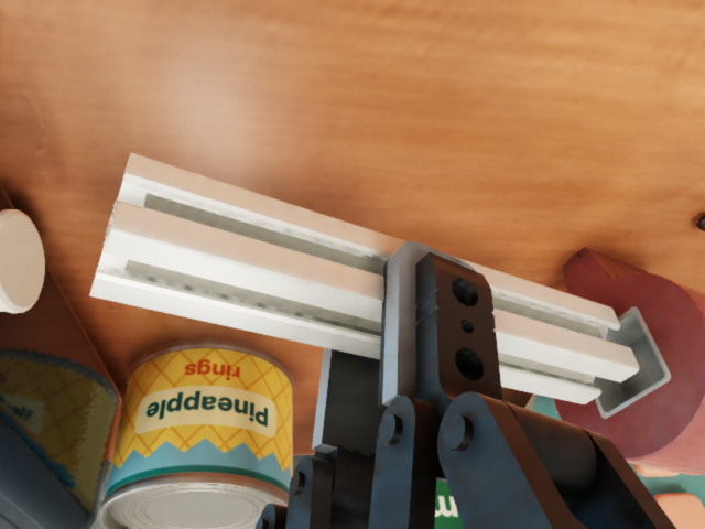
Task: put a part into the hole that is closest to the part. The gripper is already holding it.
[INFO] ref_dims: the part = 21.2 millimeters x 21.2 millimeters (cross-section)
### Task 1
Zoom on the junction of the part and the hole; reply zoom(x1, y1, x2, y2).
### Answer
zoom(445, 250, 705, 510)
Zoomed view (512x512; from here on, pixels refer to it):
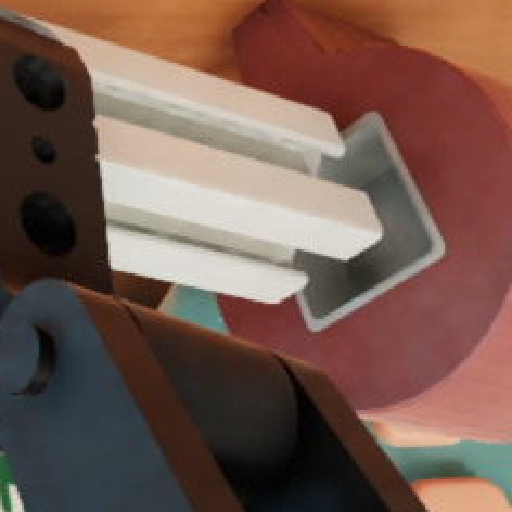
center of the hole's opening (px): [343, 221]
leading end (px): [299, 208]
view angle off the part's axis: 42°
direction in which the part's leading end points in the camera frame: [0.88, 0.25, 0.41]
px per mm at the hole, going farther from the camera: 5.6
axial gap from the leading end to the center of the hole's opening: 11.8 mm
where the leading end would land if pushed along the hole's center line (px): [355, 224]
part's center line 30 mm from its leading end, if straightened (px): [140, 161]
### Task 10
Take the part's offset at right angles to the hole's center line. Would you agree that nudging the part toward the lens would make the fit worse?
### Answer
Yes
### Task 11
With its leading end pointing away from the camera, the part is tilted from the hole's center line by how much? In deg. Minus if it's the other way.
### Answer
1
